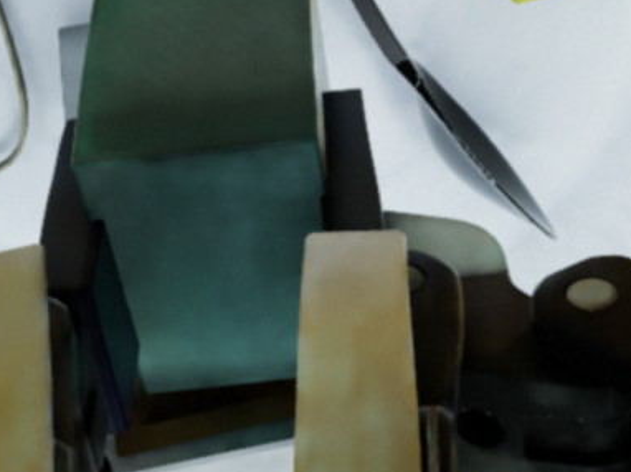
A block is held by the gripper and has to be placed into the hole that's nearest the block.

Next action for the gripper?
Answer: Tilt the block's rear end 4° away from the camera, pivoting on its leading end. Turn it 10° counterclockwise, as seen from its rear end. Move the block 3.5 mm left. Then push it straight in.

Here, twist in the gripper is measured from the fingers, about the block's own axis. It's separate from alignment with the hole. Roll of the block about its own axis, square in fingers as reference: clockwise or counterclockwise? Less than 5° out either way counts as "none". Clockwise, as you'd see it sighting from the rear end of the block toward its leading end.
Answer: none

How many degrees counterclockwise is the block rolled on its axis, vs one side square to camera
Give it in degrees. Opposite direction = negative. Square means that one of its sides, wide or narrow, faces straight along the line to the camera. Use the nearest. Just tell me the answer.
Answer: -10
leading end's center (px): (249,284)
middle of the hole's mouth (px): (227,306)
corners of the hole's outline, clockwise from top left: (116,240), (304,203), (354,381), (137,426)
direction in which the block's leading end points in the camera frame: [0.10, 0.74, 0.67]
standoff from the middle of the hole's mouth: 3.1 mm
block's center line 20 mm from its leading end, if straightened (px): (228,169)
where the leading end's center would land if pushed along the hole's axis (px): (252,301)
